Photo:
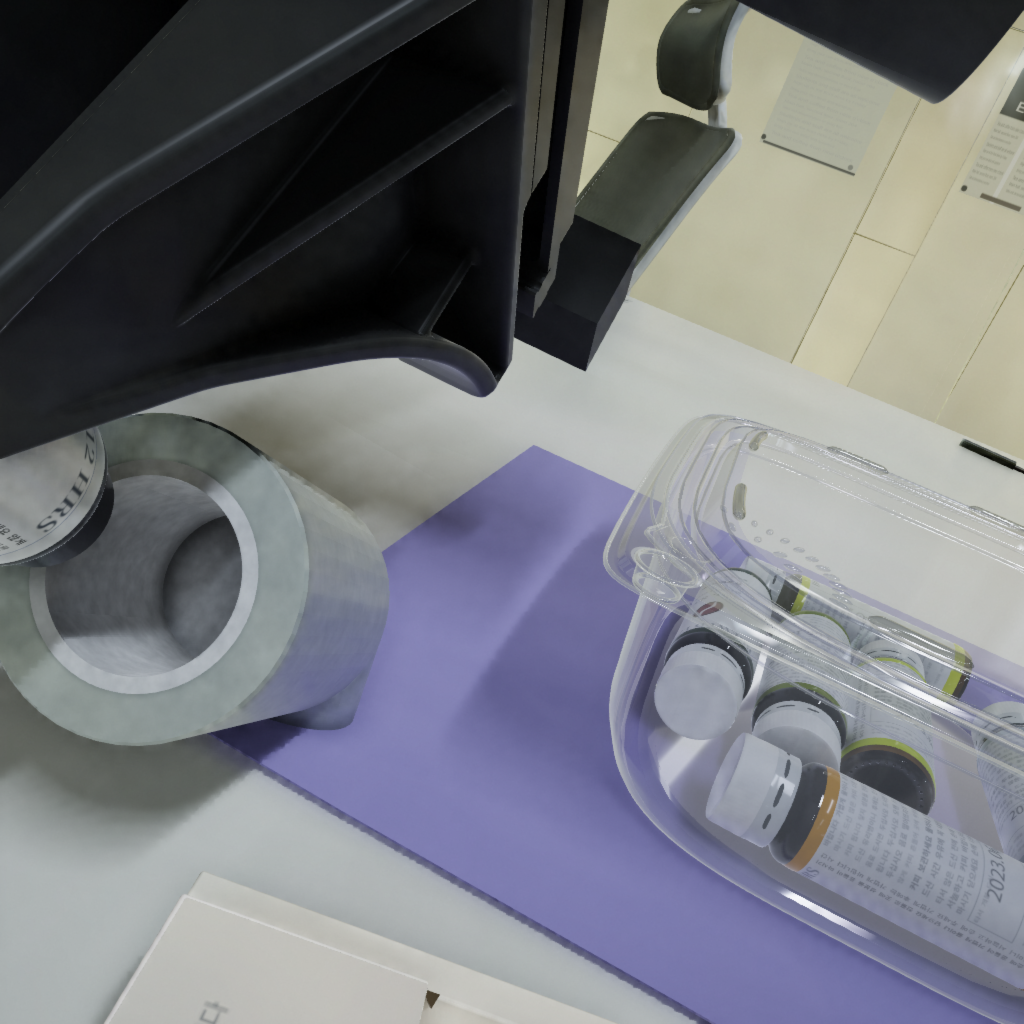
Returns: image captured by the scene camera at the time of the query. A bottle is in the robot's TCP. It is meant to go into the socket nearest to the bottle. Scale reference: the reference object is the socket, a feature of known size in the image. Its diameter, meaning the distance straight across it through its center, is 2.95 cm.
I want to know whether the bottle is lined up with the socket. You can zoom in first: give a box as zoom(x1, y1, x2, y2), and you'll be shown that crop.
zoom(0, 300, 520, 820)
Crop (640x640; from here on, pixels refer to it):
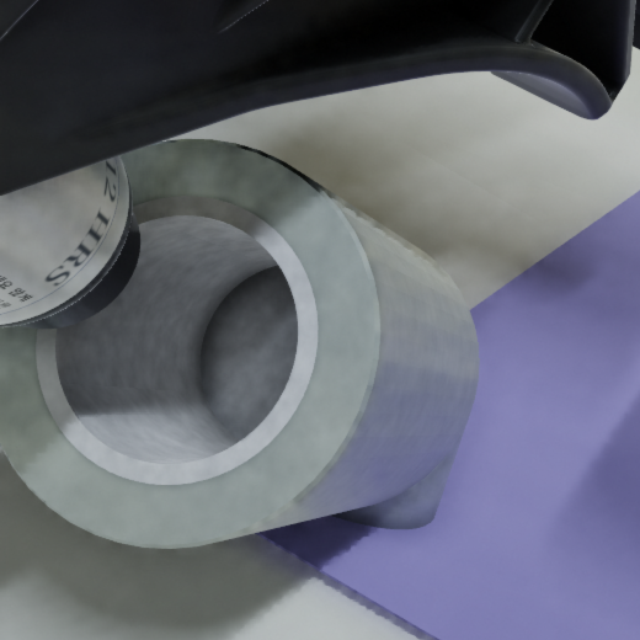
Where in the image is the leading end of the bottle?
[57, 251]
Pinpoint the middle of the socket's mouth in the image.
[176, 337]
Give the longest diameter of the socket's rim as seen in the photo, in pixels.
254
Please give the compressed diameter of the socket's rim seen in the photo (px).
235
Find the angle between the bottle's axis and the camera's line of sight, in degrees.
32
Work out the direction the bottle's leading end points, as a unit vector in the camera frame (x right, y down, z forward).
[-0.04, 0.35, 0.94]
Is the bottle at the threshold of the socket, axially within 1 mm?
no
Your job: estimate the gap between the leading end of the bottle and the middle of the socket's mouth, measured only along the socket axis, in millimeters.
12.5
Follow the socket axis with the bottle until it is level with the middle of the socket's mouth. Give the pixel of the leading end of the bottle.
[117, 268]
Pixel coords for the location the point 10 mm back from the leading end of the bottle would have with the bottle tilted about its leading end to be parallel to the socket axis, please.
[0, 236]
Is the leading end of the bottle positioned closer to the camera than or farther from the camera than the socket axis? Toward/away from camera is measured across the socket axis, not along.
farther
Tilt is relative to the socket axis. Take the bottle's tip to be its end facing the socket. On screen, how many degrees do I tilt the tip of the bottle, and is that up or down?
13°, up
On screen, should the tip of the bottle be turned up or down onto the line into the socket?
up
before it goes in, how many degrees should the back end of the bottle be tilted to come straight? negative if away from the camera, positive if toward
-3°
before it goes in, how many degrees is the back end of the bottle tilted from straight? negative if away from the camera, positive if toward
+3°
